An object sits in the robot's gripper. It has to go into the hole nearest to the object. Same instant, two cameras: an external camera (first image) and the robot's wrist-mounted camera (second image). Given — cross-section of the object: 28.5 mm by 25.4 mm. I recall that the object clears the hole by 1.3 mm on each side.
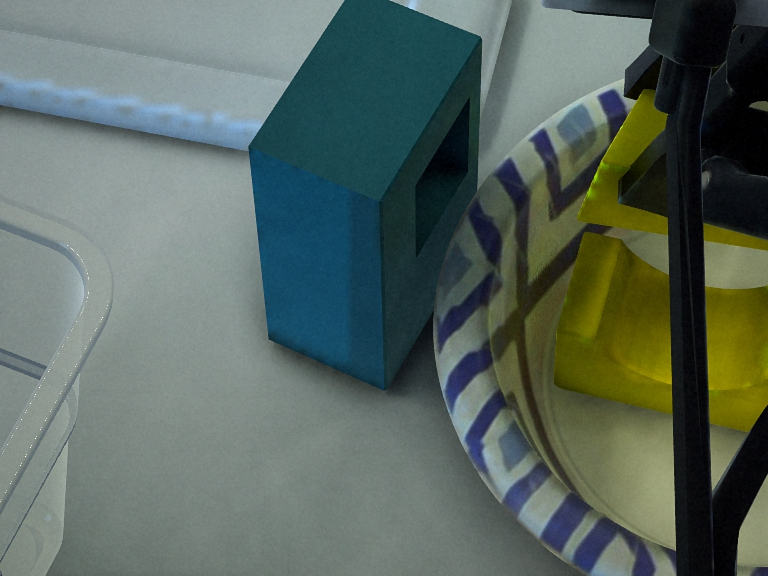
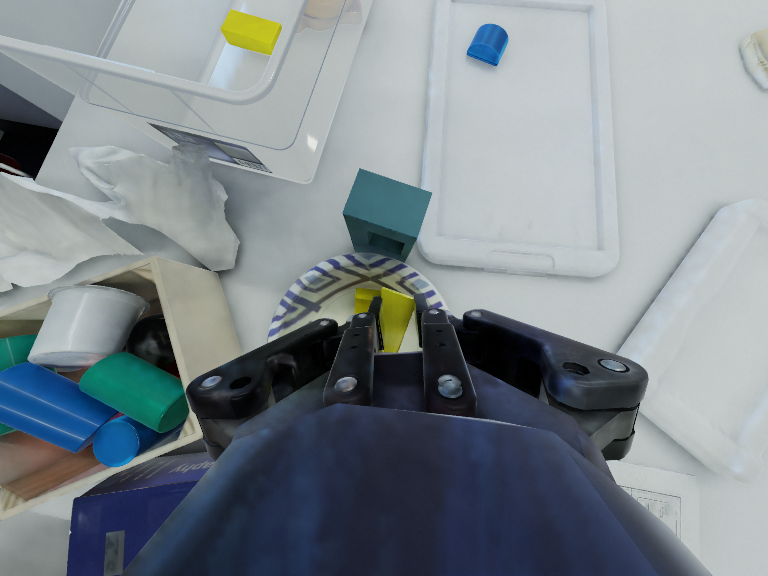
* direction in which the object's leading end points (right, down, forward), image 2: [0.34, -0.94, -0.04]
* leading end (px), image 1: [611, 151]
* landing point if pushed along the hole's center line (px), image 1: [482, 99]
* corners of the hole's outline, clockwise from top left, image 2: [367, 230], [405, 243], [400, 255], [368, 244]
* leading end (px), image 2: [398, 293]
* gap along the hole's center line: 0.033 m
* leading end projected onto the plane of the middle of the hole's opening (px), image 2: [412, 250]

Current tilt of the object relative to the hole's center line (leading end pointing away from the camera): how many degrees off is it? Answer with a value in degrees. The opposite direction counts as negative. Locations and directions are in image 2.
-10

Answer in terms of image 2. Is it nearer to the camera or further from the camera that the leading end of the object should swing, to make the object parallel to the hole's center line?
further
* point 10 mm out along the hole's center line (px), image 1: [480, 194]

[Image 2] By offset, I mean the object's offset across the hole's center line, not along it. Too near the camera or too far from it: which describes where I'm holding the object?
Too near the camera.

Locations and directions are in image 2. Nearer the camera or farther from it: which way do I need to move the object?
Farther from it.

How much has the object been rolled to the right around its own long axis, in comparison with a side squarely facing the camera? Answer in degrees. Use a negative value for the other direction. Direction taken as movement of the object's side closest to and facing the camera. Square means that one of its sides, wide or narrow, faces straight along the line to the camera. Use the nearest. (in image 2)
3

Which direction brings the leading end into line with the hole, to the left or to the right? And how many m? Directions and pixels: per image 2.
left, 0.021 m

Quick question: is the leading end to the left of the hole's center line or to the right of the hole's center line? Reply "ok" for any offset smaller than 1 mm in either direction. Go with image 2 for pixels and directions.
right
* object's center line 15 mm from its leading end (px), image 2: [391, 312]
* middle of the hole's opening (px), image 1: [442, 178]
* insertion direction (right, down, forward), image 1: [-0.89, -0.38, 0.25]
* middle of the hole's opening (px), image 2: [385, 244]
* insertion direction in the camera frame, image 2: [0.32, -0.94, 0.13]
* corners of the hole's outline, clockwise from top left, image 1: [470, 96], [467, 171], [415, 259], [415, 185]
